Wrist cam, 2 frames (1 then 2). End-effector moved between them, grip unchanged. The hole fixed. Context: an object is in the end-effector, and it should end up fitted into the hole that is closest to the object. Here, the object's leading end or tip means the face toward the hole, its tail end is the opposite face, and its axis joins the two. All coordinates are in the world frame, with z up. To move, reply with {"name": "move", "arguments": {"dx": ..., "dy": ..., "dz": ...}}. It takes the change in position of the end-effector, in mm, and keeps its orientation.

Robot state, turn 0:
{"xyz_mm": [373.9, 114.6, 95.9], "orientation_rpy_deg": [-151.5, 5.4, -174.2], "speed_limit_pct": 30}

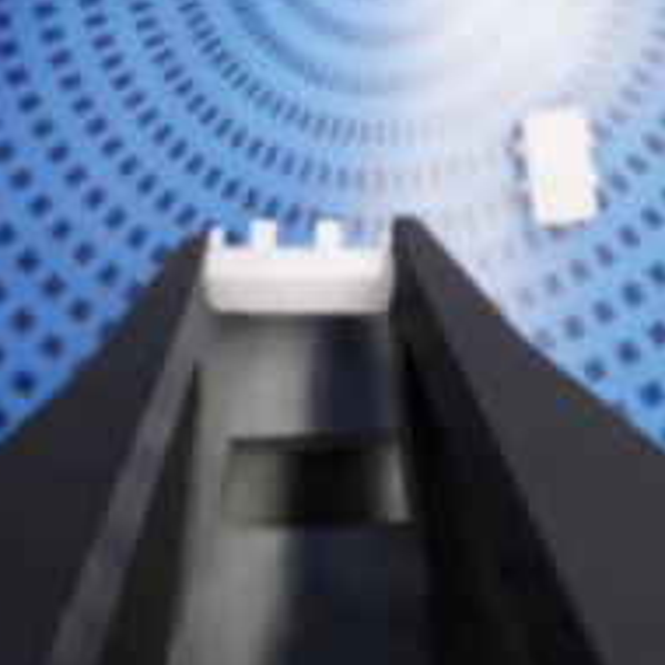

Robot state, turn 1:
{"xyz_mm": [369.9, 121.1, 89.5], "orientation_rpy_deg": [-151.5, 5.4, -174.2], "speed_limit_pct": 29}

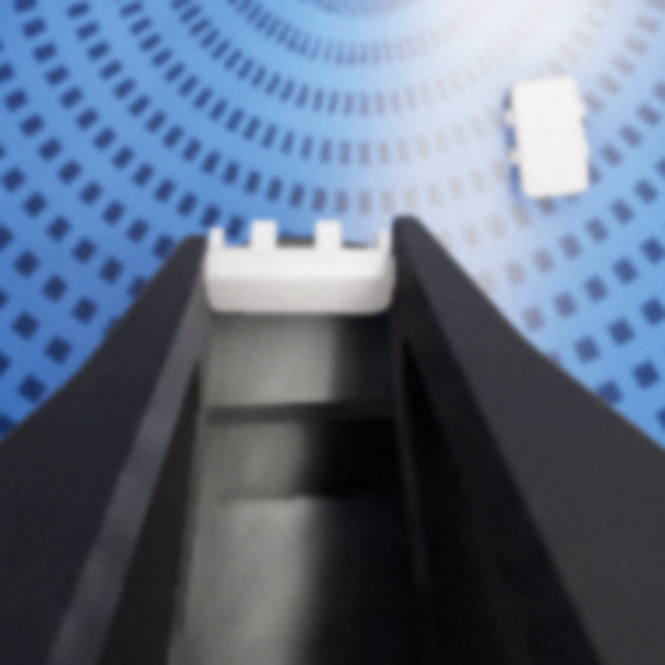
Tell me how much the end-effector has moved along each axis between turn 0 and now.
[-4.0, 6.5, -6.4]
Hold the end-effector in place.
{"name": "move", "arguments": {"dx": 0.0, "dy": 0.0, "dz": 0.0}}
